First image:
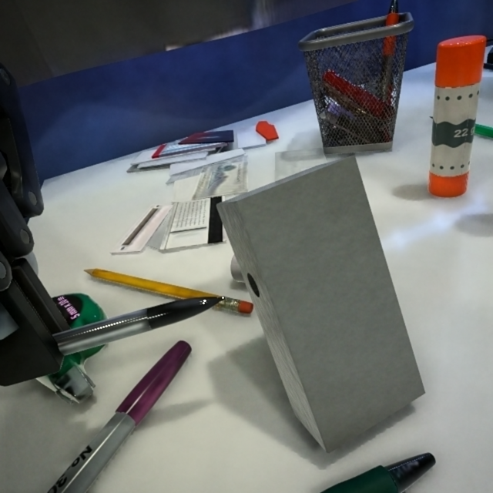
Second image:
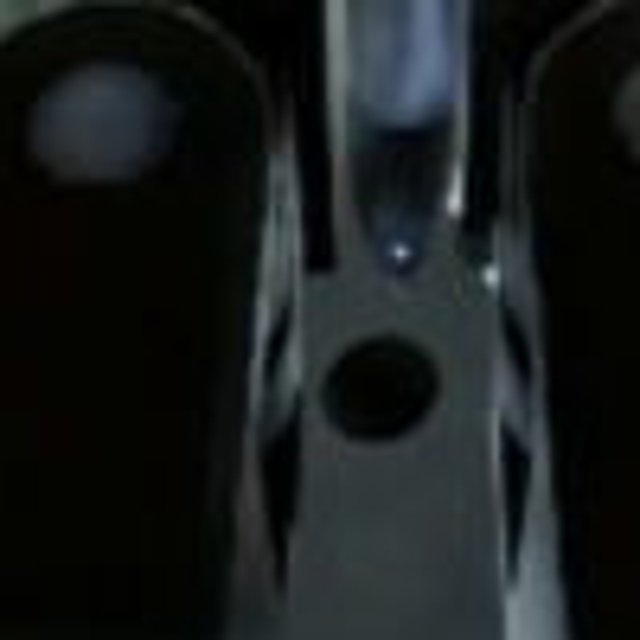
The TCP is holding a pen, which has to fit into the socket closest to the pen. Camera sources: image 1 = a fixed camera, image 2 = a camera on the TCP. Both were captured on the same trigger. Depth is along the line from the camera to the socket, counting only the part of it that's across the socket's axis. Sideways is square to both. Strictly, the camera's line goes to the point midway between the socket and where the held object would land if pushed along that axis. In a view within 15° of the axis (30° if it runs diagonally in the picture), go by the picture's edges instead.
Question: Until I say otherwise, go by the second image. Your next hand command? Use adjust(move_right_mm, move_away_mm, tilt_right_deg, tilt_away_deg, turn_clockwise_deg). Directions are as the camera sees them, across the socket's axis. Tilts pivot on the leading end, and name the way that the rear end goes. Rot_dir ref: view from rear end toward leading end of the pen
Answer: adjust(-5.6, -1.2, -13, 6, 0)
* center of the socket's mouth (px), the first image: [253, 285]
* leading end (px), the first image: [225, 297]
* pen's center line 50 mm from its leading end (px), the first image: [93, 334]
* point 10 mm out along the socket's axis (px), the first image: [228, 296]
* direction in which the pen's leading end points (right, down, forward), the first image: [0.96, -0.26, 0.04]
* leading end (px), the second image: [401, 283]
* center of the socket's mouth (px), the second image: [380, 388]
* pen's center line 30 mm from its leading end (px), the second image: [400, 63]
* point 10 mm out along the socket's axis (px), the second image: [346, 334]
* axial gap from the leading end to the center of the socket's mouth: 10.5 mm
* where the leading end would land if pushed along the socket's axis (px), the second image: [434, 342]
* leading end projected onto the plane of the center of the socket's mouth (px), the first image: [250, 286]
